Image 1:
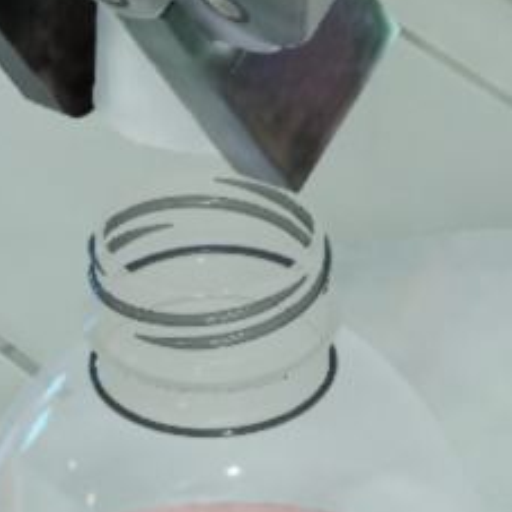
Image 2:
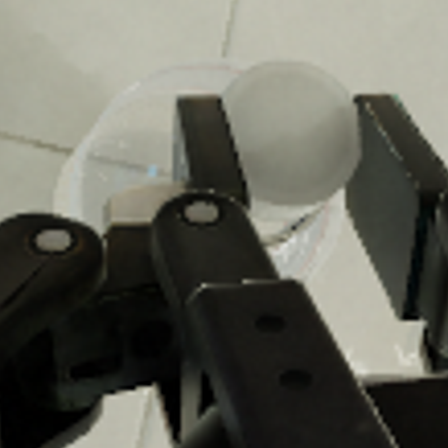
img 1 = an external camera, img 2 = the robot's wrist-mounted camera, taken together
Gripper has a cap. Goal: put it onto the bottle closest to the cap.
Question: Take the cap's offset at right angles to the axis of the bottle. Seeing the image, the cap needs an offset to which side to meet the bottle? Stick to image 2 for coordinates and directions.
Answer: The right

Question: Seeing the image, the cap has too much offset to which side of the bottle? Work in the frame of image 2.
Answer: The left

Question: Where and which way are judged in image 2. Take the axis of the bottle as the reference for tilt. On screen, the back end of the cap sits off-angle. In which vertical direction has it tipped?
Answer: Up

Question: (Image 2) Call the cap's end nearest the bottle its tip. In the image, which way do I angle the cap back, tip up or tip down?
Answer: Tip up

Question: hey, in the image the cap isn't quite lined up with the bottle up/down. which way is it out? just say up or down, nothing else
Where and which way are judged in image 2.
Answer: up

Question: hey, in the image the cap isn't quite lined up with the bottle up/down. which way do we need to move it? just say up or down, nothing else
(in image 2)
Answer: down

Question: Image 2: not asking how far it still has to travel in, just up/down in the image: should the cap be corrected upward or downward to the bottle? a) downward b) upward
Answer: a

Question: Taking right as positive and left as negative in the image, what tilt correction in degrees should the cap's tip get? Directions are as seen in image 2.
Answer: -3°

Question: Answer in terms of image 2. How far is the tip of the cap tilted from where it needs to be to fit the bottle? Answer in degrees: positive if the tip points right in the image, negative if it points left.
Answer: +3°

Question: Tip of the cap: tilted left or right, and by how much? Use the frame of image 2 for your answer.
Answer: Right by 3°
